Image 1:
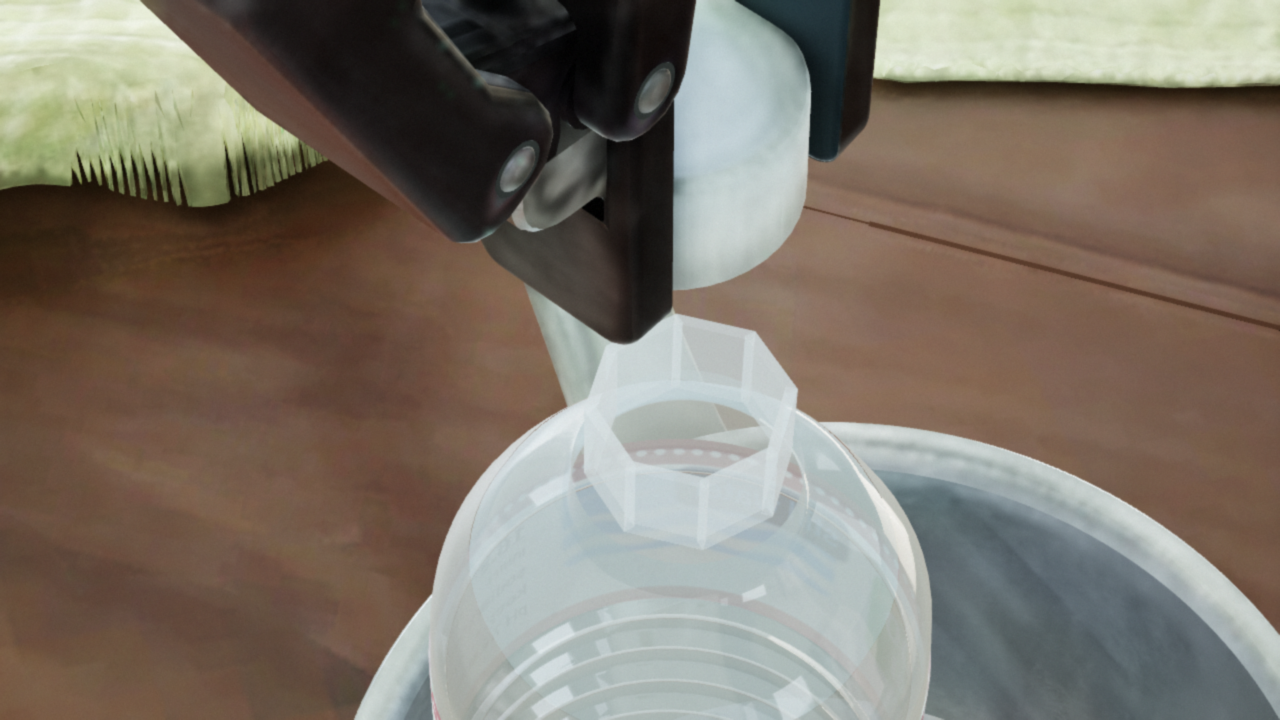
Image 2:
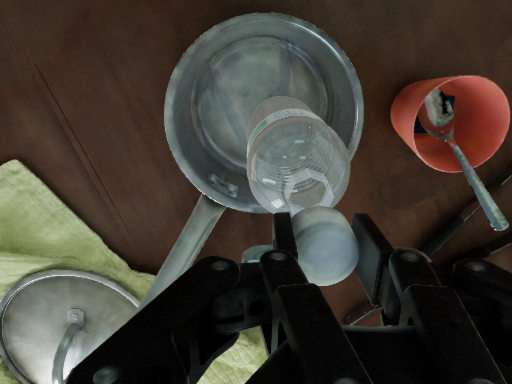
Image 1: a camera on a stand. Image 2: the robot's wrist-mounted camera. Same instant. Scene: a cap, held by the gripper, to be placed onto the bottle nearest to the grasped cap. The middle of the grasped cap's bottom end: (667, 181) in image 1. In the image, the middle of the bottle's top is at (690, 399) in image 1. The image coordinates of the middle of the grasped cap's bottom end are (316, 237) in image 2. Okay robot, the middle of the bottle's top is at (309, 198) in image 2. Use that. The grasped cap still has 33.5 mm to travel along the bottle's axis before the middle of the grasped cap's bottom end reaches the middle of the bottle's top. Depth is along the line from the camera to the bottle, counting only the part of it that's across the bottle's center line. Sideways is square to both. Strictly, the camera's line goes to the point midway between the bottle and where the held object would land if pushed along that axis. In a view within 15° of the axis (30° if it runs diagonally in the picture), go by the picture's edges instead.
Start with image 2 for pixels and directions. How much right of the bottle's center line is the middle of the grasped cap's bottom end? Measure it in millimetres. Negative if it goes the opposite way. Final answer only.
-3.7
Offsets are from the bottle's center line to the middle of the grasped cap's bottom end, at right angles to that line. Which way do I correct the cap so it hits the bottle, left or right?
right
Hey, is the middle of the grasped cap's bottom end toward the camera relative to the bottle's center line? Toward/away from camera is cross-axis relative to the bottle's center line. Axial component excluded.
No
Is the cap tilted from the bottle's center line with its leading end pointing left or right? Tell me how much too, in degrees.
0°
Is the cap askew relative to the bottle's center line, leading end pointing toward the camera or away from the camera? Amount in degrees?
0°
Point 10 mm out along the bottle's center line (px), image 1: (693, 347)
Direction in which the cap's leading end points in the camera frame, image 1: [-0.01, 0.59, 0.81]
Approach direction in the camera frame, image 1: [-0.01, 0.59, 0.81]
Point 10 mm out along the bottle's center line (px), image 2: (313, 205)
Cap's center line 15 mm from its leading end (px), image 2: (323, 253)
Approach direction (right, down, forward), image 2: [-0.02, -0.34, 0.94]
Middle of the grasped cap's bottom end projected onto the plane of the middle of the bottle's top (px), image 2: (306, 208)
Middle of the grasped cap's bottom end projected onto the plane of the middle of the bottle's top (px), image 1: (661, 364)
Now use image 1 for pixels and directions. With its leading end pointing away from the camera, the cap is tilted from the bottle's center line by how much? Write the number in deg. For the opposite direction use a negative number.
0
